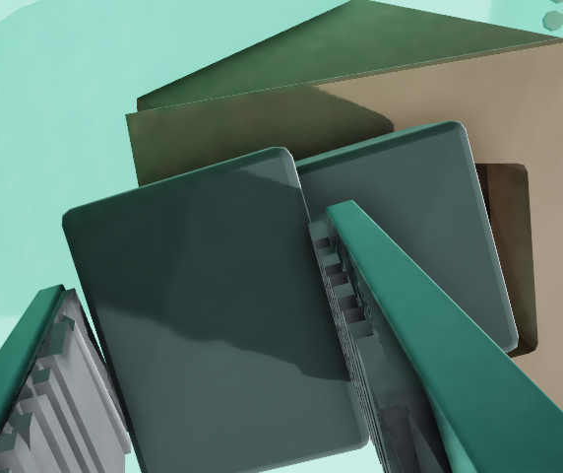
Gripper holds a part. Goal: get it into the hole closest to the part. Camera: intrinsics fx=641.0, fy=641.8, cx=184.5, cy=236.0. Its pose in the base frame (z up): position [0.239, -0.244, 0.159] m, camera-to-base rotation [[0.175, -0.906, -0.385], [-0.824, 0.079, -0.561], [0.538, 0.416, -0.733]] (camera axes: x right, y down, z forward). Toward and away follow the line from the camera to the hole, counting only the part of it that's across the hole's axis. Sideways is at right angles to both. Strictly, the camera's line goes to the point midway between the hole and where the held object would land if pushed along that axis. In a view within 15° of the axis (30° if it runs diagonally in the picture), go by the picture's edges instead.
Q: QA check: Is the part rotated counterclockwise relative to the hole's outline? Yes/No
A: Yes
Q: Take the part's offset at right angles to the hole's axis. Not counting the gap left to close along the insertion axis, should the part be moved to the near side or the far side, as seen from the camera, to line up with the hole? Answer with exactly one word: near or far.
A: far
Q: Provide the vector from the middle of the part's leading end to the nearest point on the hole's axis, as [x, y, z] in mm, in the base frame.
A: [-1.6, -12.9, 11.5]
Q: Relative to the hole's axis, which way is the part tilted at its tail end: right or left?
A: Right
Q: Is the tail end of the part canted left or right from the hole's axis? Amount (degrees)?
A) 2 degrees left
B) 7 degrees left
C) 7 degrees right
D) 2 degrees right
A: D
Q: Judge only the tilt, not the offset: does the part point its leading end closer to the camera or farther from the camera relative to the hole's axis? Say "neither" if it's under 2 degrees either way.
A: Farther
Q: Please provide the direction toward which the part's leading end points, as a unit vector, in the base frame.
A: [-0.24, -0.65, -0.72]
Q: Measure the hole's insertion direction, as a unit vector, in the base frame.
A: [-0.16, -0.64, -0.75]
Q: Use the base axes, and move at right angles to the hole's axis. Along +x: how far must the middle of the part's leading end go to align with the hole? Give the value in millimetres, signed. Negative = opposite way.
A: -1.6
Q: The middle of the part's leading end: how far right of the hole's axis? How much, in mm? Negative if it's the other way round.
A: -13.0
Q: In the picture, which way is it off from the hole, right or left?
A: left
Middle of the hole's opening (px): x=369, y=281
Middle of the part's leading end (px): x=290, y=261
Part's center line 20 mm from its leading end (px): x=297, y=281
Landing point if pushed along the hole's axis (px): x=288, y=256
